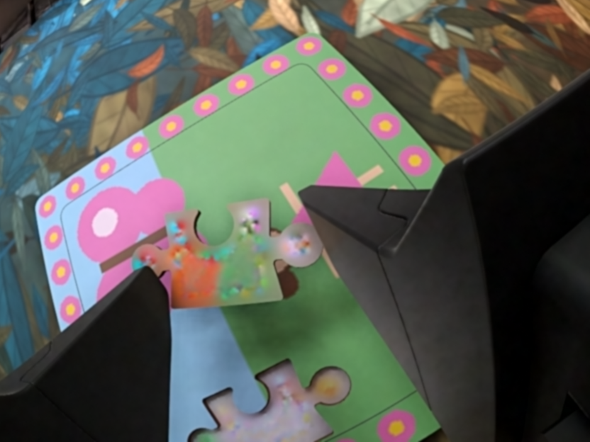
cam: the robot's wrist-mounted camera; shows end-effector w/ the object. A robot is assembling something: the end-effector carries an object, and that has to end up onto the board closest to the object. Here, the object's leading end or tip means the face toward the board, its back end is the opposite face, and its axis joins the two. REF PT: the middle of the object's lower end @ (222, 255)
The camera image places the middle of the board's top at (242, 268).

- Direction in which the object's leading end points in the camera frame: [0.28, 0.30, 0.91]
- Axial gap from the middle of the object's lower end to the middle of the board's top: 20.1 mm
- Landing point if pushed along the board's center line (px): (242, 271)
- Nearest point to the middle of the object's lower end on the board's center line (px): (222, 252)

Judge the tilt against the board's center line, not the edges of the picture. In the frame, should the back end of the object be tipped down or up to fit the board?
up

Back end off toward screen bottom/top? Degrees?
Toward screen bottom, 9°

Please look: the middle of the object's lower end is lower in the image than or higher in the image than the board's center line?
Lower

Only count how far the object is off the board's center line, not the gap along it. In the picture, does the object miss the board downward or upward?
It misses downward in the picture.
